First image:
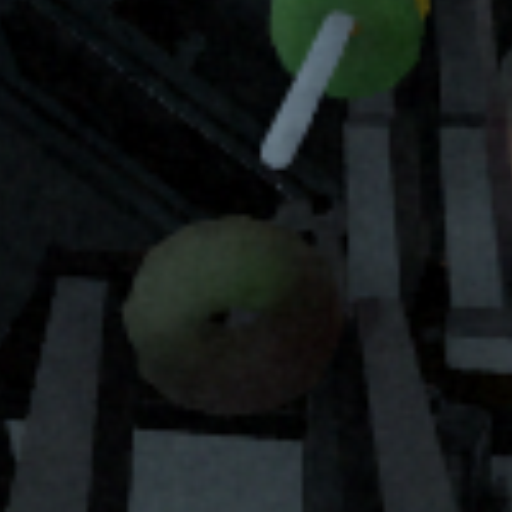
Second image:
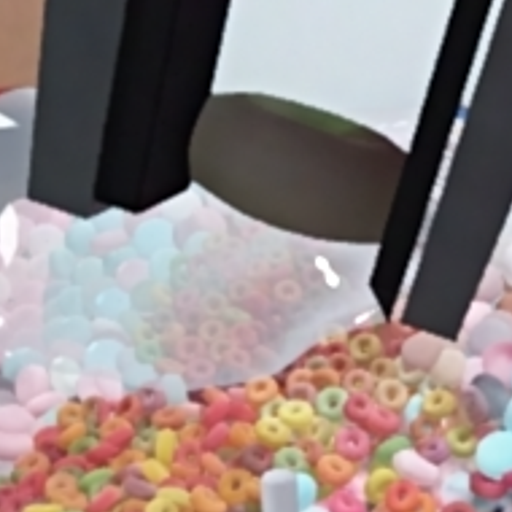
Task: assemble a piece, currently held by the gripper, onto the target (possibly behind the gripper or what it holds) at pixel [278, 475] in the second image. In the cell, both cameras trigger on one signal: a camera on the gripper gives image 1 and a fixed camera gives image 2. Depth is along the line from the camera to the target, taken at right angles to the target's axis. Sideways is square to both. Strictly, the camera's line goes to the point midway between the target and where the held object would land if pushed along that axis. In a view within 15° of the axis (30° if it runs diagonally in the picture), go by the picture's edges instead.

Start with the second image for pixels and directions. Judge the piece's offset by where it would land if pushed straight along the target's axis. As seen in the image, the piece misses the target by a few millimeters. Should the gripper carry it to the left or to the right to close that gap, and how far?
To the left, 2.2 mm

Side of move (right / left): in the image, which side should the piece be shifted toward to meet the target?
Left

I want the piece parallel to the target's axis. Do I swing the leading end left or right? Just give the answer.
right

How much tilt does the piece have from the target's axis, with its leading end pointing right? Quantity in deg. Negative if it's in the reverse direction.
-16.6

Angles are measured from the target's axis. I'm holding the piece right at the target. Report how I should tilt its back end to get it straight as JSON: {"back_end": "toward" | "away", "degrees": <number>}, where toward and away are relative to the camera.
{"back_end": "away", "degrees": 5.1}
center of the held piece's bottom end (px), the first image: (233, 288)
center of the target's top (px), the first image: (274, 155)
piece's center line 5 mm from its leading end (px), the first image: (234, 326)
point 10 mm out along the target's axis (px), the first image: (247, 209)
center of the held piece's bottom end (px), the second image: (293, 215)
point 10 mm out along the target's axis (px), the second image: (273, 365)
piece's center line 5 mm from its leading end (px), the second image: (309, 153)
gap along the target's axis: 22.3 mm
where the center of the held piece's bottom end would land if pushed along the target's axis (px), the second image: (304, 474)
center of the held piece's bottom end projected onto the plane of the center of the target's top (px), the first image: (296, 158)

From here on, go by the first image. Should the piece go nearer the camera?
No

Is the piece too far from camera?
No
